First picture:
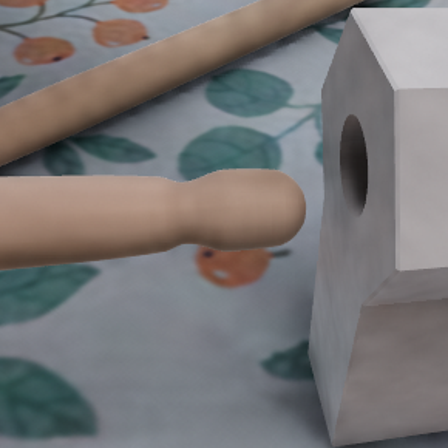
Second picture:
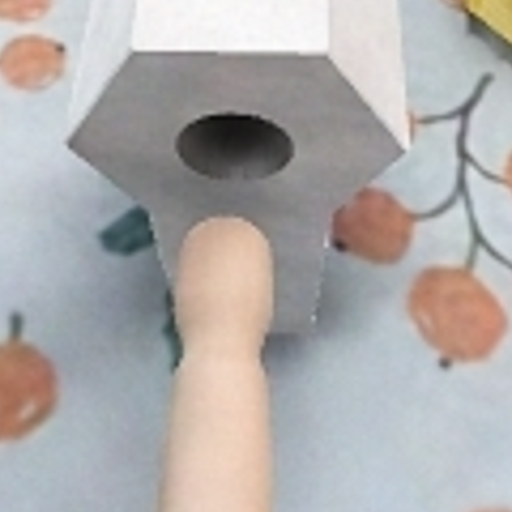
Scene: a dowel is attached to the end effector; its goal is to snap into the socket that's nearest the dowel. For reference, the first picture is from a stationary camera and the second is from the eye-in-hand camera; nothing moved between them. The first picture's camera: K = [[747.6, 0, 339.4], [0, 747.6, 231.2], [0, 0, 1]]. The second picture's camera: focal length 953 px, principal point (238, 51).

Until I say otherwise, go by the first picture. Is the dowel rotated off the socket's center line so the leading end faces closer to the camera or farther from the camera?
Farther
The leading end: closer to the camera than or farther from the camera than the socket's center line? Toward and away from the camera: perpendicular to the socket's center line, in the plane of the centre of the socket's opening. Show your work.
The first picture: leading end at (306, 206), socket at (353, 166)
The second picture: leading end at (226, 222), socket at (234, 148)
Let g be the gap along the axis, d the offset away from the first picture's camera, and s the offset downward in the first picture
s ≈ 6.9 mm
In the first picture it looks 9.2 mm out along the axis: 0.96 g + 0.27 d - 0.01 s = 9.2
In the second picture it looks -0.5 mm across the axis (right is positive): -0.74 d + 0.67 s = -0.5
Solving: g = 7.7 mm, d = 6.9 mm
So: Farther
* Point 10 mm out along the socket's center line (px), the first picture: (299, 169)
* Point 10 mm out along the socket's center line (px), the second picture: (231, 202)
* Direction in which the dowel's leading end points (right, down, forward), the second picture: [0.03, -0.74, 0.67]
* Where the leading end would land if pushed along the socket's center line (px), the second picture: (229, 182)
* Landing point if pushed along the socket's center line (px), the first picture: (345, 203)
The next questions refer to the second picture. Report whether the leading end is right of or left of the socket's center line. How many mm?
0.5 mm left
